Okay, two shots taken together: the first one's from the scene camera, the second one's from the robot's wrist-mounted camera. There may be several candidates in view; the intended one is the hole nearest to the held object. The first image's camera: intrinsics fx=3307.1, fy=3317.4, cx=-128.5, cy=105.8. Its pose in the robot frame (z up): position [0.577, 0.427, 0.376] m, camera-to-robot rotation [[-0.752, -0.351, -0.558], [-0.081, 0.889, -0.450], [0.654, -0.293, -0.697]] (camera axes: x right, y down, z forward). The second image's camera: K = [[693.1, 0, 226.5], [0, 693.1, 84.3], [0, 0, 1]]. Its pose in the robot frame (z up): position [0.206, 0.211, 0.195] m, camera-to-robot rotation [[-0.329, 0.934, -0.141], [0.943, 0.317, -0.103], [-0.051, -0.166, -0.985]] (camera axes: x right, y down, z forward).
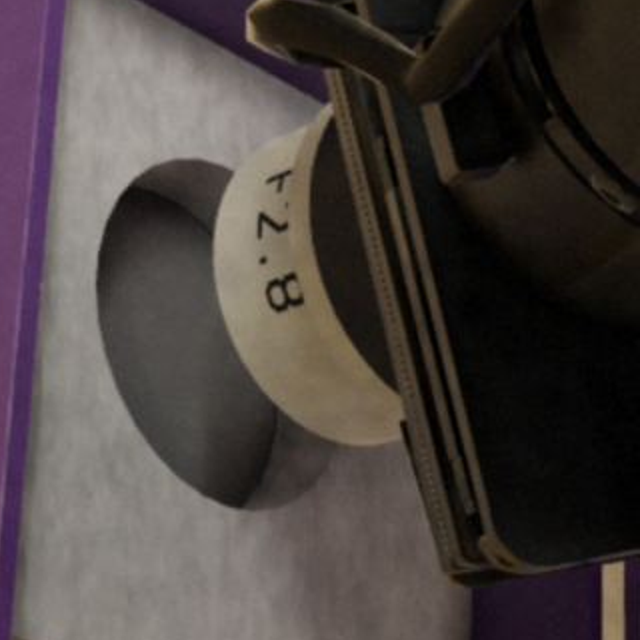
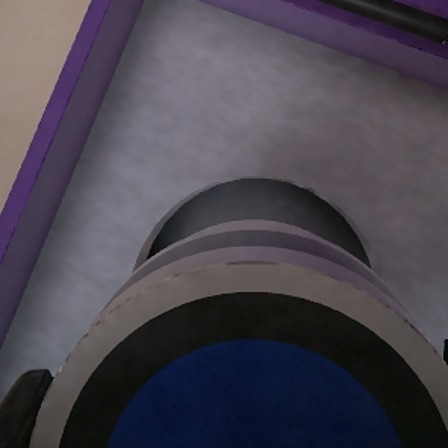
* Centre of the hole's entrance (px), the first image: [225, 332]
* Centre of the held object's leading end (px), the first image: [336, 287]
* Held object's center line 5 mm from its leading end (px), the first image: [358, 279]
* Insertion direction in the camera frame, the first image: [-0.65, 0.29, 0.70]
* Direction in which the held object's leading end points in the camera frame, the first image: [-0.55, 0.29, 0.78]
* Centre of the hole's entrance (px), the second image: [256, 306]
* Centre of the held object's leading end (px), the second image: [254, 354]
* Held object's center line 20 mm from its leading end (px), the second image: [254, 400]
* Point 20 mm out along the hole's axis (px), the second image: [255, 321]
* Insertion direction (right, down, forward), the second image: [0.05, 0.17, 0.98]
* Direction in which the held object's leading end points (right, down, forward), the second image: [0.04, 0.03, 1.00]
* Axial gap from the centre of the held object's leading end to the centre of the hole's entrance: 27 mm
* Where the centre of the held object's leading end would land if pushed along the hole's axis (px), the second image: [255, 327]
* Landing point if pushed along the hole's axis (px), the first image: [206, 332]
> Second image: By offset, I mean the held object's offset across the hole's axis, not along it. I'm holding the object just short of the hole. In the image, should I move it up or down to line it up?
up
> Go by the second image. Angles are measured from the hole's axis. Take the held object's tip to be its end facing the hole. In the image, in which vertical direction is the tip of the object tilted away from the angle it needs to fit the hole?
Up
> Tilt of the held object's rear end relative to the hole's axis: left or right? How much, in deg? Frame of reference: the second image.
1 degree right
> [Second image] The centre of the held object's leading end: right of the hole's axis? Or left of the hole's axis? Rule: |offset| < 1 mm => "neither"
neither
